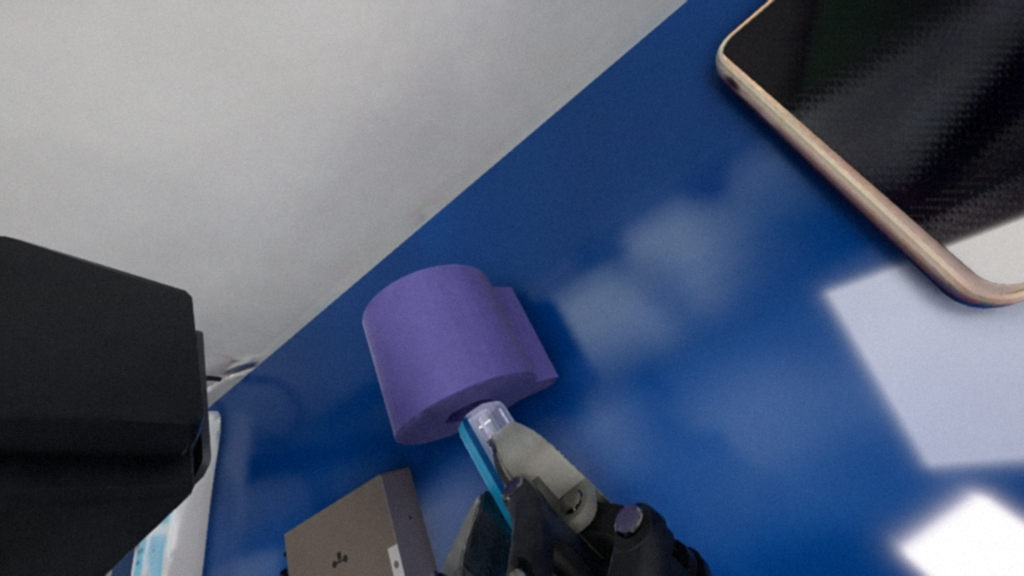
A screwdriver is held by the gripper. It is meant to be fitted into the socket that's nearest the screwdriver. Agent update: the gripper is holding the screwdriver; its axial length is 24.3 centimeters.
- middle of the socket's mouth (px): (470, 411)
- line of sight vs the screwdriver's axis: 74°
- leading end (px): (477, 411)
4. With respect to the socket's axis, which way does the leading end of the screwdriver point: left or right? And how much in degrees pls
left, 8°
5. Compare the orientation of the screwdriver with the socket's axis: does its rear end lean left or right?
right
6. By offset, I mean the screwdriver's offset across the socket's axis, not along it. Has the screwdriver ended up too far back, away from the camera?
No
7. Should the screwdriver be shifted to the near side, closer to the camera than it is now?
No
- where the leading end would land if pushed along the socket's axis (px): (474, 403)
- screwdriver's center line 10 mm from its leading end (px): (488, 430)
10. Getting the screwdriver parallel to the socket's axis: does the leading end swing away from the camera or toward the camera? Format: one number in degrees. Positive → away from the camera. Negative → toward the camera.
-3
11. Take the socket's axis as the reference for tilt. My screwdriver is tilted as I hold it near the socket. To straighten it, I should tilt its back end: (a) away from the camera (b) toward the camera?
a
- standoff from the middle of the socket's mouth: 3.7 mm
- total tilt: 9°
